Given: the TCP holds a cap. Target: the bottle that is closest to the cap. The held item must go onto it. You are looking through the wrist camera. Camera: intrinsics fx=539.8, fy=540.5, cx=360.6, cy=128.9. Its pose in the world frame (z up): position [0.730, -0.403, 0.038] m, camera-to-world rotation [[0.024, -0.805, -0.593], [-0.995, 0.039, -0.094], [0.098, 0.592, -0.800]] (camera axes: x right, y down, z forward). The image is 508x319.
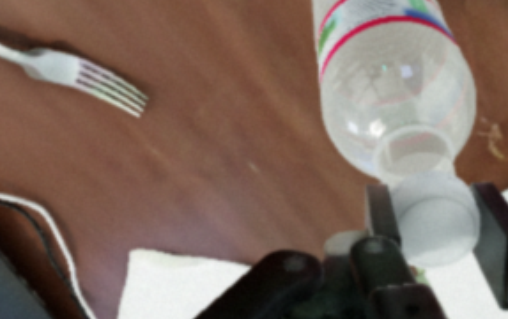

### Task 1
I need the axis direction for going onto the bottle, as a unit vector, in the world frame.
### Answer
[0.00, 0.00, -1.00]
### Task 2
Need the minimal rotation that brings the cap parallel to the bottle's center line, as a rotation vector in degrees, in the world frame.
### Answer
[3, -14, 0]
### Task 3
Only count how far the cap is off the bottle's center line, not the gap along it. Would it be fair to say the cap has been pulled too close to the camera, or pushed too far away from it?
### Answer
pulled
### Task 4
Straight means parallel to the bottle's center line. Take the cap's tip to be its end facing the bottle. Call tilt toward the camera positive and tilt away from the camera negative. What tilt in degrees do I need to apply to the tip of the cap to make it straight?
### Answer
+14.0°
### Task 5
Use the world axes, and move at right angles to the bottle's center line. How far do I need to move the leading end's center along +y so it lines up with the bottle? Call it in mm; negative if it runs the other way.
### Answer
-0.4
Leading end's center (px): (428, 211)
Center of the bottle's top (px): (419, 180)
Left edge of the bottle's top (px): (384, 189)
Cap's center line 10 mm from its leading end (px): (434, 229)
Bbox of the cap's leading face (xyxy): [383, 170, 474, 249]
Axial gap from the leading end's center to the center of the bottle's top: 16.8 mm
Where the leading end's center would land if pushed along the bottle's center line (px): (419, 175)
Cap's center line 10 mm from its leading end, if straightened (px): (435, 235)
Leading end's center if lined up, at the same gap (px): (429, 215)
